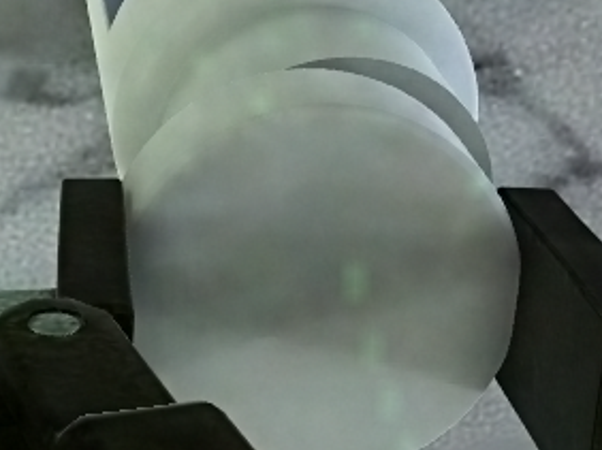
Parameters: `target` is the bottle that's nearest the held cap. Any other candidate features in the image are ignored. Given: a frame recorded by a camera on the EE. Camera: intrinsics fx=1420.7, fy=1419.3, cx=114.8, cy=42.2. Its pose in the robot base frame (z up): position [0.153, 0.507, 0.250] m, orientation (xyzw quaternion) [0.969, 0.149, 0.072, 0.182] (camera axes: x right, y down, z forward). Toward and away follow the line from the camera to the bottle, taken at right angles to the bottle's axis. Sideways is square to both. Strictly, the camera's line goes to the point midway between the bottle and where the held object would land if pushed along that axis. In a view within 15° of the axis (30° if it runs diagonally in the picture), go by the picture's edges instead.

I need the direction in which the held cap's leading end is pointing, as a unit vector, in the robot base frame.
[0.08, -0.08, -0.99]
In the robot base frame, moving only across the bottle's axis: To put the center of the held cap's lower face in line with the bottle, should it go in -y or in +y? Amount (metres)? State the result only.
+y, 0.0035 m
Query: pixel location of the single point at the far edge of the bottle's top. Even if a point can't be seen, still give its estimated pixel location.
(387, 328)
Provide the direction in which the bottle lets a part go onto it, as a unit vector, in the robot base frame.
[0.00, 0.00, -1.00]
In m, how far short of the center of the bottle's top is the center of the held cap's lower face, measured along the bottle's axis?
0.0081 m
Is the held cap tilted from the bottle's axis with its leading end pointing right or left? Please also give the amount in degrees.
0°
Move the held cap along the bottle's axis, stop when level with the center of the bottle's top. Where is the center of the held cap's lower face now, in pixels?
(285, 219)
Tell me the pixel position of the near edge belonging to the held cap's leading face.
(223, 83)
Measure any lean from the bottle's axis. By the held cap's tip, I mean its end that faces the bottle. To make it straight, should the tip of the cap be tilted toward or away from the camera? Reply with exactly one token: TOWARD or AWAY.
TOWARD
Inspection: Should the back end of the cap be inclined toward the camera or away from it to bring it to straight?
The back end should be inclined 6° away from the camera.
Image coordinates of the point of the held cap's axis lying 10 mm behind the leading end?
(312, 289)
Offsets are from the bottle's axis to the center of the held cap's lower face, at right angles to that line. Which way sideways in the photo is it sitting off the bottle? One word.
left
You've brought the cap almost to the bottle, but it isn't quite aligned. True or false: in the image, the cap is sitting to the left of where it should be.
True
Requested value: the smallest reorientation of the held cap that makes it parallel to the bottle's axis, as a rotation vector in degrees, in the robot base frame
[5, 4, 0]
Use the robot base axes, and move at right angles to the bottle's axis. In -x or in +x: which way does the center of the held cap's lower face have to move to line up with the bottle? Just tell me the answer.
+x
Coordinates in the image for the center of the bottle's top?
(334, 205)
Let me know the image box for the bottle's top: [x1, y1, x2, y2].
[174, 57, 493, 341]
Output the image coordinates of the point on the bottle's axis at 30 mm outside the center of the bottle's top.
(399, 341)
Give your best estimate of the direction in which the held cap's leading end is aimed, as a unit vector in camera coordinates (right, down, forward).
[-0.04, -0.28, 0.96]
